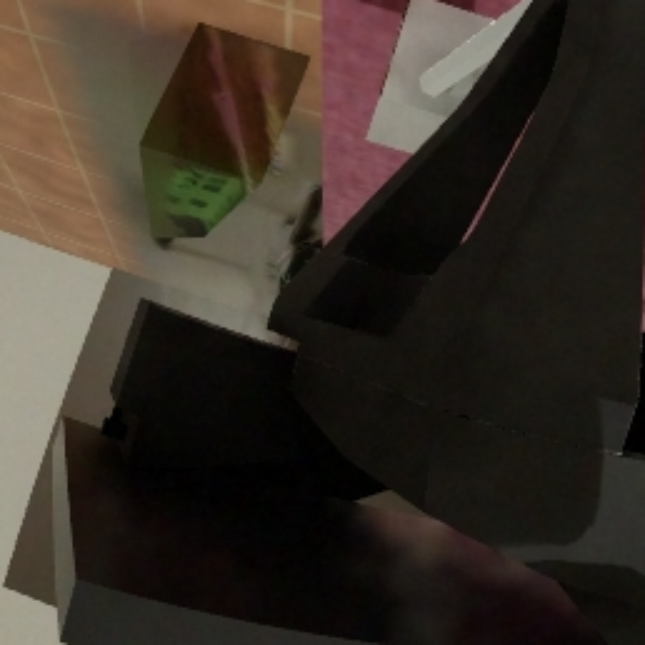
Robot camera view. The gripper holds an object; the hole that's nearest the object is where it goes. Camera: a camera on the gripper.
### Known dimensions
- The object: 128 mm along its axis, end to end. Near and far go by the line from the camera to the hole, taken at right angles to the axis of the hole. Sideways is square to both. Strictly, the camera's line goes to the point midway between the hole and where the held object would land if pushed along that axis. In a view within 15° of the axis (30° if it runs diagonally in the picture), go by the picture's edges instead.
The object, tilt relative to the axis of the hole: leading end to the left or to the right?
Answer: Left

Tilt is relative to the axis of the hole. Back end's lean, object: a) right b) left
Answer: a

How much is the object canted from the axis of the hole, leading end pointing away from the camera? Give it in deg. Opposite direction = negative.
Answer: -9

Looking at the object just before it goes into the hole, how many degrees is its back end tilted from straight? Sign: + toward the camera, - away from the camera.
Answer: -9°

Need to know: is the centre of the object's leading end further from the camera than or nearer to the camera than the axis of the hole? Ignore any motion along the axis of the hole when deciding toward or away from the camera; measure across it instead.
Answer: Nearer

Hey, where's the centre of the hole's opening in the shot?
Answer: (452, 75)

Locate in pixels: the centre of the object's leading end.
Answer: (431, 83)

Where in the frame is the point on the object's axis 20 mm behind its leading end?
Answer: (478, 50)

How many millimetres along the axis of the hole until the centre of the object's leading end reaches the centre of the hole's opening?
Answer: 7.7 mm

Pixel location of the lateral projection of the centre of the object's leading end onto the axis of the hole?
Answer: (459, 63)

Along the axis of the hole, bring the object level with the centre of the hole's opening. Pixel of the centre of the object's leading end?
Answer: (425, 95)

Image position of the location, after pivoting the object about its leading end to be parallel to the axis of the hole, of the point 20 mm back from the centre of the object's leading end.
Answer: (448, 47)

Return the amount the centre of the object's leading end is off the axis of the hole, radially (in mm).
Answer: 8.2
